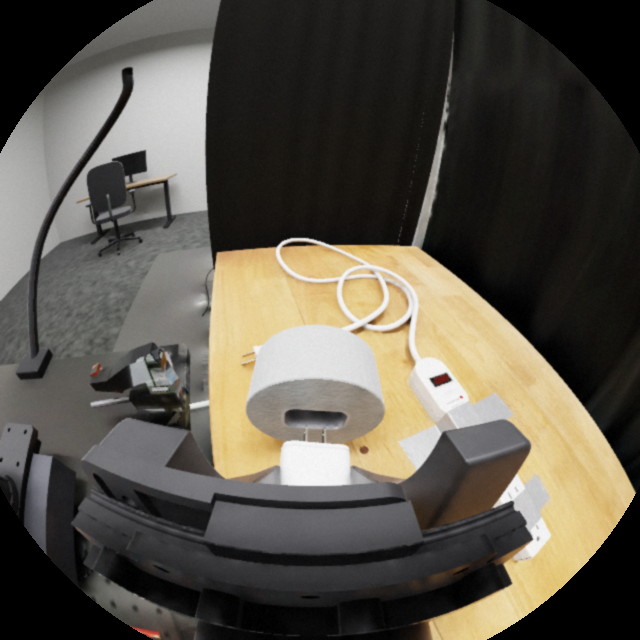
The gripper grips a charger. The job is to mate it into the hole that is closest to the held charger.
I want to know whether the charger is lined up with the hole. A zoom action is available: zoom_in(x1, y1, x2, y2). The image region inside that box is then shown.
zoom_in(260, 360, 410, 510)
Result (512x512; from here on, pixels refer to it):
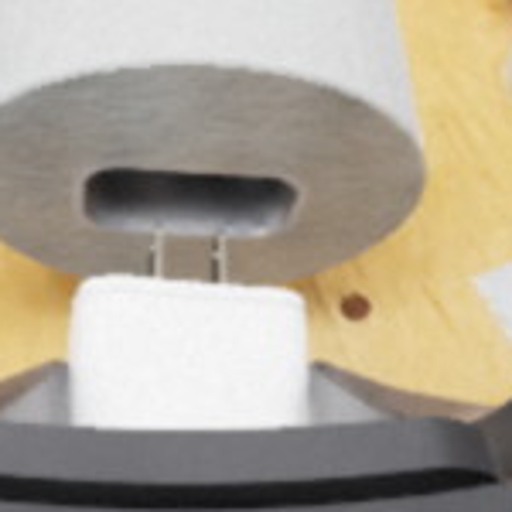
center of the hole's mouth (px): (188, 205)
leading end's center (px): (187, 232)
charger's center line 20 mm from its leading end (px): (187, 324)
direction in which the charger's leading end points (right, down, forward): [-0.01, -0.64, 0.76]
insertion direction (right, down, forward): [0.00, -0.62, 0.78]
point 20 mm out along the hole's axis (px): (187, 290)
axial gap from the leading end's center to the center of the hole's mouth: 10 mm
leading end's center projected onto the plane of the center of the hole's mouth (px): (188, 188)
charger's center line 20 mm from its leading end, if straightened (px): (186, 324)
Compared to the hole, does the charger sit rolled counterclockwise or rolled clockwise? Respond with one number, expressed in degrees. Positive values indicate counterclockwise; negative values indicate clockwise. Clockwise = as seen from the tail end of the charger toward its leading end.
-7.5
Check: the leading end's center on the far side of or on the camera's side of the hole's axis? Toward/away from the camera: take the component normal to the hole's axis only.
camera's side
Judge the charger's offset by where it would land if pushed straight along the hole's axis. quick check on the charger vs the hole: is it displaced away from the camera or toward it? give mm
toward the camera, 8 mm
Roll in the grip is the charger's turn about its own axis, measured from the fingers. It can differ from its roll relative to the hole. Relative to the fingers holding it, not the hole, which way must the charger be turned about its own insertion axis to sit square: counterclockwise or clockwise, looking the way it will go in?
Counterclockwise
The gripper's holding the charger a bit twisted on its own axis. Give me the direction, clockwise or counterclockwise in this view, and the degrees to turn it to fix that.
Counterclockwise, 13.5°
